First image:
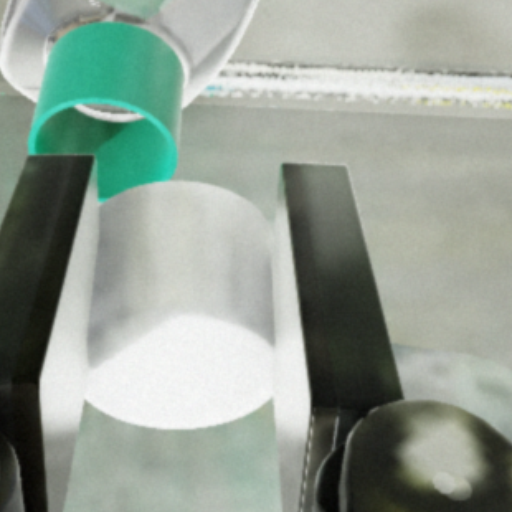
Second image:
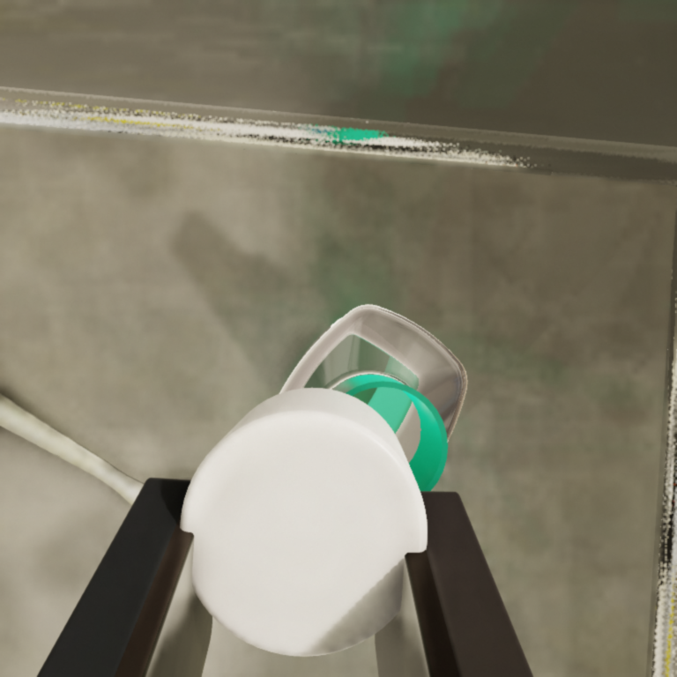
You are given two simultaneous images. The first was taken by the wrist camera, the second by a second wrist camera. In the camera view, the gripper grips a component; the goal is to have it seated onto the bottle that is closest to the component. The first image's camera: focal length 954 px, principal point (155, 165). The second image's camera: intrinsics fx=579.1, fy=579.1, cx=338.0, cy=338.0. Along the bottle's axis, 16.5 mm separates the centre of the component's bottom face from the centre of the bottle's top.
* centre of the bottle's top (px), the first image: (102, 153)
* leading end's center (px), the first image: (176, 247)
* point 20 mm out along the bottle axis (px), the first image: (83, 273)
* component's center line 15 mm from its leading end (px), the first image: (177, 352)
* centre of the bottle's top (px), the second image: (382, 447)
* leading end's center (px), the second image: (313, 482)
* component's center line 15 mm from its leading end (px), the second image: (305, 524)
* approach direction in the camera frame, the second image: [-0.07, 0.00, 1.00]
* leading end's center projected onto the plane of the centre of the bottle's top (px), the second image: (310, 454)
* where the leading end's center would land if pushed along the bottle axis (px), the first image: (183, 148)
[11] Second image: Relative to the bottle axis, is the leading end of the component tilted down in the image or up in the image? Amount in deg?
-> up, 1.3°
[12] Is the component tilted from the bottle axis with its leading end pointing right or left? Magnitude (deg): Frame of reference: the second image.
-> right, 4.3°
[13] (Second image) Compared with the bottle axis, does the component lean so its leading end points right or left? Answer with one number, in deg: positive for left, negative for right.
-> -4.3
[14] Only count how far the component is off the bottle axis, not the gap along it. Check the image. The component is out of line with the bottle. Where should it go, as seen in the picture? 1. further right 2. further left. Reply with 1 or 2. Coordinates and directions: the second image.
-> 1
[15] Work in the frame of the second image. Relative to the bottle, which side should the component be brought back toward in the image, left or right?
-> Right
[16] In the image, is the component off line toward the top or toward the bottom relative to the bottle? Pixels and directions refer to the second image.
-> Toward the bottom
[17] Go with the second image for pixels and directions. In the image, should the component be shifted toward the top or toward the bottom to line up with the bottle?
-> Toward the top
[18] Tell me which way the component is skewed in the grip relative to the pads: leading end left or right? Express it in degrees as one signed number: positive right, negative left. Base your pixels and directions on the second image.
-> +2.3
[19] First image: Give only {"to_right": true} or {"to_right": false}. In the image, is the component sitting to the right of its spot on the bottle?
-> {"to_right": true}
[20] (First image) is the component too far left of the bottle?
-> no
